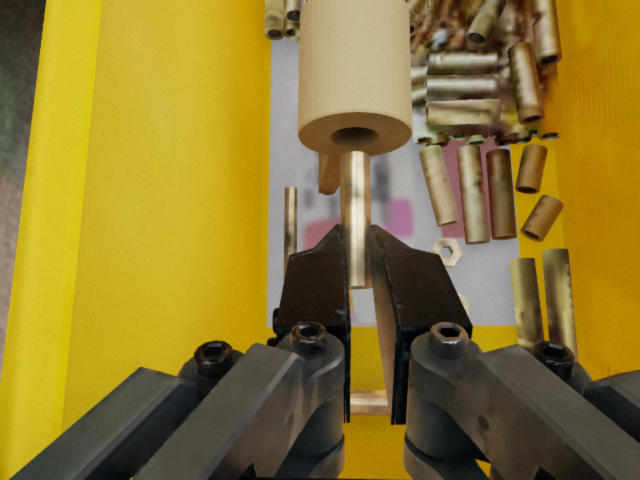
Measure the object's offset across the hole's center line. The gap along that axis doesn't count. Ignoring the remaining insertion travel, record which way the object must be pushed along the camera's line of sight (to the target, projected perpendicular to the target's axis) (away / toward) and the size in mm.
Toward, 7.0 mm
